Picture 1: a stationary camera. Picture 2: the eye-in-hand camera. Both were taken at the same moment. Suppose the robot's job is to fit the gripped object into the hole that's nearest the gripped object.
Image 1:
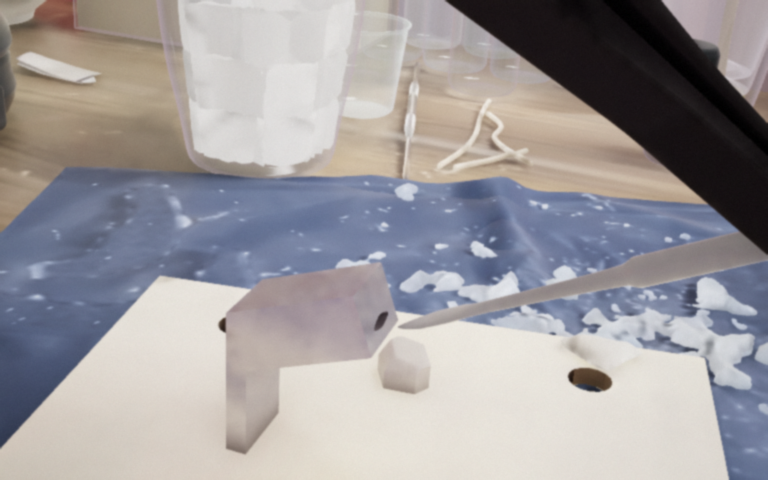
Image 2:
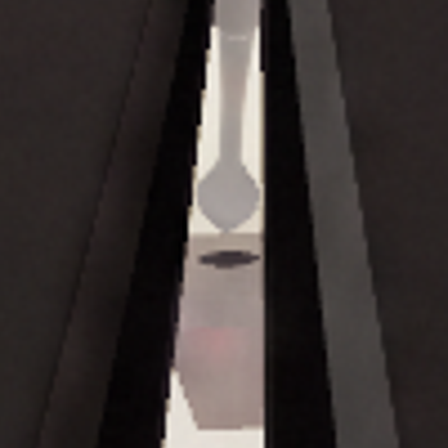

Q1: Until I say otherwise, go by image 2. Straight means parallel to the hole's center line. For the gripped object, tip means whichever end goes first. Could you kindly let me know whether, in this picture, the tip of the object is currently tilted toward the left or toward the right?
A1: The tip is tilted toward the left.
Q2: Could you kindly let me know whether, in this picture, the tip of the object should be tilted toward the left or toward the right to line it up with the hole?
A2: The tip should be tilted toward the right.
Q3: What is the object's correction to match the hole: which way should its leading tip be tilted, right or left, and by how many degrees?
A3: Right, 7 degrees
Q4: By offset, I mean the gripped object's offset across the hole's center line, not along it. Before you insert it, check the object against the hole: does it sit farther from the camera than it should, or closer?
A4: Farther
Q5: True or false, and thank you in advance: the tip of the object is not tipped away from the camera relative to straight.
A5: False
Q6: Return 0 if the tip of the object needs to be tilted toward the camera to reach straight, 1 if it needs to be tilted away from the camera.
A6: 0
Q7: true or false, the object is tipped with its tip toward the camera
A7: false
